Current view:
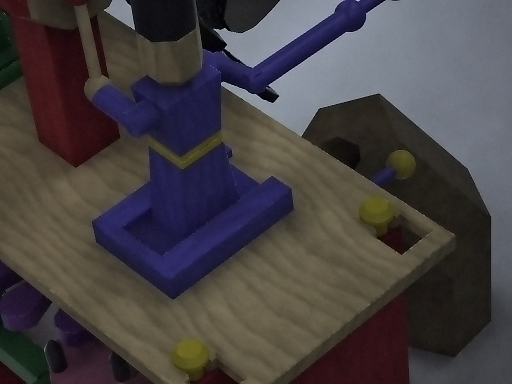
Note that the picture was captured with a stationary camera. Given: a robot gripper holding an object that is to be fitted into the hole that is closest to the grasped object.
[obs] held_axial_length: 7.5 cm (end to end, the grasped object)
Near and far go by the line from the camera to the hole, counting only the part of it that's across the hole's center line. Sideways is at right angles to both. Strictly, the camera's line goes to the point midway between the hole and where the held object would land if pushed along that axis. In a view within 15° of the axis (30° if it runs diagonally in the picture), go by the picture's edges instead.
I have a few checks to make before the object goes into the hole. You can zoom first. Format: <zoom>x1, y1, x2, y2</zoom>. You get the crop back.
<zoom>140, 0, 370, 230</zoom>
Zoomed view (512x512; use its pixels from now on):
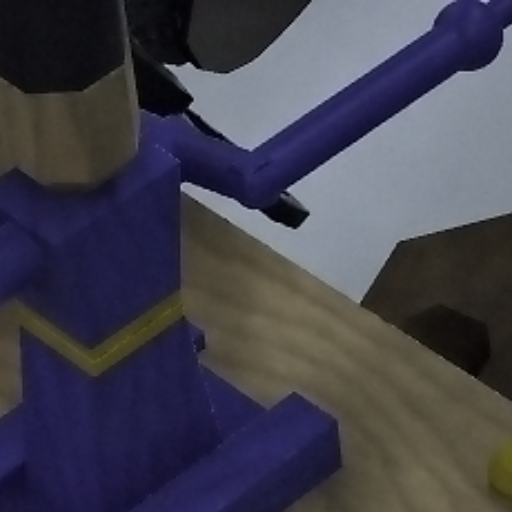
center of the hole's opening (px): (442, 347)
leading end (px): (302, 221)
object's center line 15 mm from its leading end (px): (221, 156)
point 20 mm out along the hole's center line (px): (349, 273)
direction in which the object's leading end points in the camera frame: [0.69, 0.51, 0.51]
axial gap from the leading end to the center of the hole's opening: 26.4 mm
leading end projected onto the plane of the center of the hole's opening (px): (425, 319)

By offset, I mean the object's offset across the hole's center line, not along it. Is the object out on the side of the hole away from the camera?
Yes

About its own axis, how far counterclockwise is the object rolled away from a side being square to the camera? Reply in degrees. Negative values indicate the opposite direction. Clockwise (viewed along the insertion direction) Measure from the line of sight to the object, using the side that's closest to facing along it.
-7

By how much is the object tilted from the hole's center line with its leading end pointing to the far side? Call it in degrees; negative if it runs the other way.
-9
